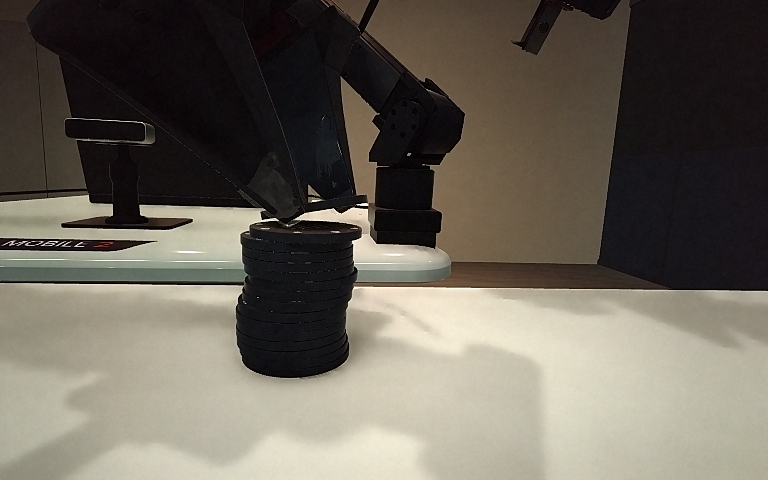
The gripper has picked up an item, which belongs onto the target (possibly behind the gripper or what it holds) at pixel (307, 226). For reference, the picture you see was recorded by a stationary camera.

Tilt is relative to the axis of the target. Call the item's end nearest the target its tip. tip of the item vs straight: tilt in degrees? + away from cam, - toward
-5.0°

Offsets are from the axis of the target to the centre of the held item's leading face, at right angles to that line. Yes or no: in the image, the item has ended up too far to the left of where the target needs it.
No

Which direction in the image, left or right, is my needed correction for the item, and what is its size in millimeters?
Left, 3 mm

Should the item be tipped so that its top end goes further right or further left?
right

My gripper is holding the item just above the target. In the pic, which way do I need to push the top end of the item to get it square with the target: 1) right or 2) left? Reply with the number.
1

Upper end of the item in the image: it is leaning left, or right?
left
